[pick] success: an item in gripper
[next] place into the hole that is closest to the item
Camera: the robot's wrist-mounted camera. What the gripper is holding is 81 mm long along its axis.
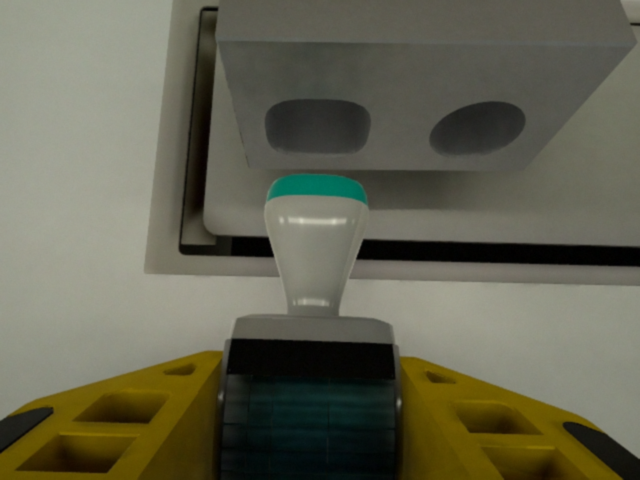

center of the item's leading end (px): [317, 188]
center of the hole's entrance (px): [317, 131]
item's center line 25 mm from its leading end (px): [314, 273]
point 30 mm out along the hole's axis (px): [317, 225]
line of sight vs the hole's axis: 52 degrees
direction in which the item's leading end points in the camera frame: [0.03, -0.92, 0.40]
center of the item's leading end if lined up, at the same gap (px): [317, 184]
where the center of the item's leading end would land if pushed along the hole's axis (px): [317, 135]
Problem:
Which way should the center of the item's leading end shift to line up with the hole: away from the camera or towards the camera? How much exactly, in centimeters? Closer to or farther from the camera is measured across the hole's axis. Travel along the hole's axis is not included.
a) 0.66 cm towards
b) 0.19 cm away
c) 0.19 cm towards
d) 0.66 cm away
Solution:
c
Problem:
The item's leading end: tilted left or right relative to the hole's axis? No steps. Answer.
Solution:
right
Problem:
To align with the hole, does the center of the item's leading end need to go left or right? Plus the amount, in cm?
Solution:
right, 0.01 cm
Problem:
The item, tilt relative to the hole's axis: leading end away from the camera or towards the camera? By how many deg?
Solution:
away, 1 degree
